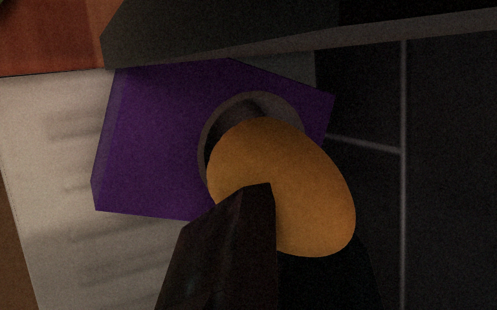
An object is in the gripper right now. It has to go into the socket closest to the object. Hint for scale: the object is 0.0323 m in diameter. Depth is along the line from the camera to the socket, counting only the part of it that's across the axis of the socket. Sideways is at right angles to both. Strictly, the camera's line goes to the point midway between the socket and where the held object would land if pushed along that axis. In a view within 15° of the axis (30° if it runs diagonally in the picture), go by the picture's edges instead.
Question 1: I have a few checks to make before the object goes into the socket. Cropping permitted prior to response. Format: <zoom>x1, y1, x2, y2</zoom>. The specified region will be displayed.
<zoom>110, 0, 410, 300</zoom>
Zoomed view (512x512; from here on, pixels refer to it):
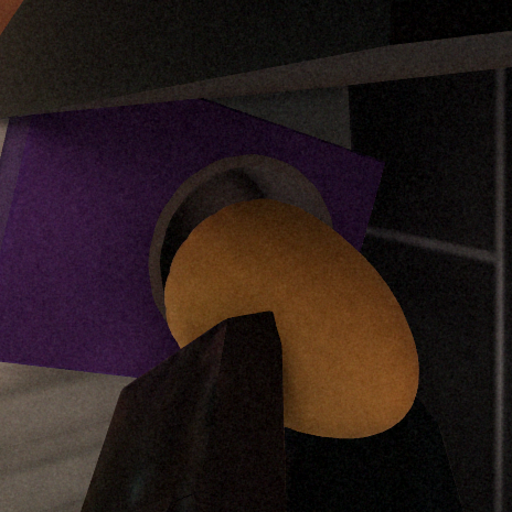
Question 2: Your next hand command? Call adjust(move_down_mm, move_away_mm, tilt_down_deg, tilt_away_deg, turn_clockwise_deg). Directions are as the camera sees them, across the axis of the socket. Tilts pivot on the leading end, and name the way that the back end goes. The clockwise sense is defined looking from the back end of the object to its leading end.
adjust(-4.7, 2.1, -6, 1, 0)
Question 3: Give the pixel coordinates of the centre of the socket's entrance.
[248, 259]
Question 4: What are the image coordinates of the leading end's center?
[253, 289]
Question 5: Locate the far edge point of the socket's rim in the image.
[317, 290]
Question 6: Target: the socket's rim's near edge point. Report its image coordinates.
[168, 222]
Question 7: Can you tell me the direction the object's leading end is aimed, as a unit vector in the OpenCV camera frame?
[-0.36, -0.27, 0.89]
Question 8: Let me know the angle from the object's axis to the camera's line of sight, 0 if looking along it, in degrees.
30°
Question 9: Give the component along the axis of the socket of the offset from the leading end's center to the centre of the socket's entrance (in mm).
10.4 mm
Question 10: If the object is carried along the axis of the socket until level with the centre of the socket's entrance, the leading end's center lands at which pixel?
[228, 277]
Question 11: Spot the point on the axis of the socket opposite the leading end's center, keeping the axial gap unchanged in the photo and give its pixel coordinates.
[274, 269]
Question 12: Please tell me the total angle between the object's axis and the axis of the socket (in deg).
6°
